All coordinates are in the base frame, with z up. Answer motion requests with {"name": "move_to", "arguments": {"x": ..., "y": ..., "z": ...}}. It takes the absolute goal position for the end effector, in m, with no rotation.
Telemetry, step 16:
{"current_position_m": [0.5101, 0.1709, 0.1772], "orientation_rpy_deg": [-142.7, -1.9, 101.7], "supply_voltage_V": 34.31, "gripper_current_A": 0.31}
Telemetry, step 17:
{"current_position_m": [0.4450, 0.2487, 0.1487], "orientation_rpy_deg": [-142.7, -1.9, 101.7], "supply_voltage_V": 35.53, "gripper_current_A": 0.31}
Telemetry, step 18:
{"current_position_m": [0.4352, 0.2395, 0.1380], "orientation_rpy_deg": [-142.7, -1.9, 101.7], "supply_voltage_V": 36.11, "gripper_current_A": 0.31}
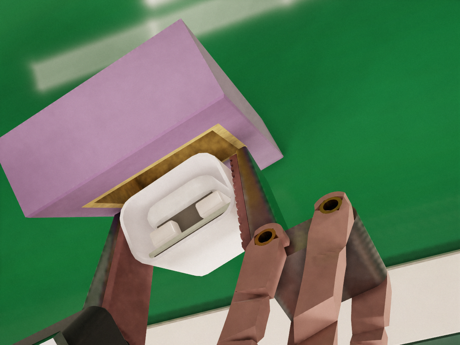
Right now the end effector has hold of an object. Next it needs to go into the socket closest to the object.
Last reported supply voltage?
36.11 V

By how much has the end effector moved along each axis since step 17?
[-0.0098, -0.0092, -0.0107]

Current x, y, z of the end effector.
[0.4352, 0.2395, 0.1380]
